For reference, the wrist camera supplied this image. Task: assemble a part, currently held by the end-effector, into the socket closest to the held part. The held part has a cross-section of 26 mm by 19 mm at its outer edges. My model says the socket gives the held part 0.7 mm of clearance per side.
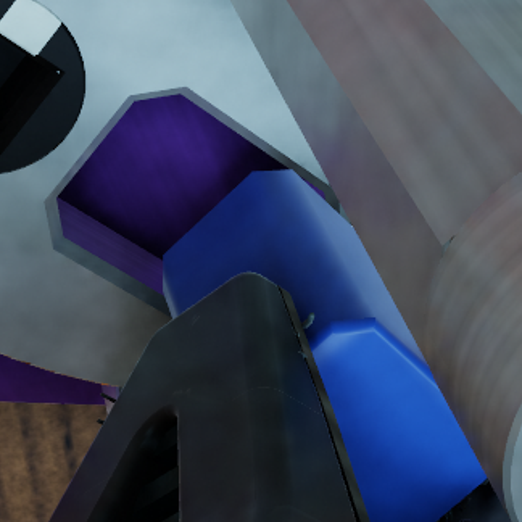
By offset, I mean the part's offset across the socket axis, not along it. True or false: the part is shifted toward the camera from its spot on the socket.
False
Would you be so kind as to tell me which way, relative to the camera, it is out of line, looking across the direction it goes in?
Away from the camera
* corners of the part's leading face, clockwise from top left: (141, 269), (271, 147), (419, 288), (298, 396)
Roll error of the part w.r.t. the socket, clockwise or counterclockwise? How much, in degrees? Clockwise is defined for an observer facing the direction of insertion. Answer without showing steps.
clockwise, 8°
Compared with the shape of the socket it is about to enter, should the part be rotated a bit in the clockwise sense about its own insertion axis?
No
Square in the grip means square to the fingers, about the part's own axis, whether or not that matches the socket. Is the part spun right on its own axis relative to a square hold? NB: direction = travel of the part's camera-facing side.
yes
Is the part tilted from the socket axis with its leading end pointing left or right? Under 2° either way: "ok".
ok
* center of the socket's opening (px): (198, 220)
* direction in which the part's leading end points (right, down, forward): [-0.27, -0.51, 0.82]
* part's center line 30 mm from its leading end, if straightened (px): (357, 444)
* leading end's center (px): (285, 279)
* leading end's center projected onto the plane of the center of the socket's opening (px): (279, 264)
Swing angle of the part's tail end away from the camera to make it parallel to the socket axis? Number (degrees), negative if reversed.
+1
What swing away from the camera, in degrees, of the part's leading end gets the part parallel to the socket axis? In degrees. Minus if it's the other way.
-1
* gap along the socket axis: 3 mm
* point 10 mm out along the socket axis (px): (215, 267)
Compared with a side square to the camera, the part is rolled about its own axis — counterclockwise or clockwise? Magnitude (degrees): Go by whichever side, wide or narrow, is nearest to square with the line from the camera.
counterclockwise, 19°
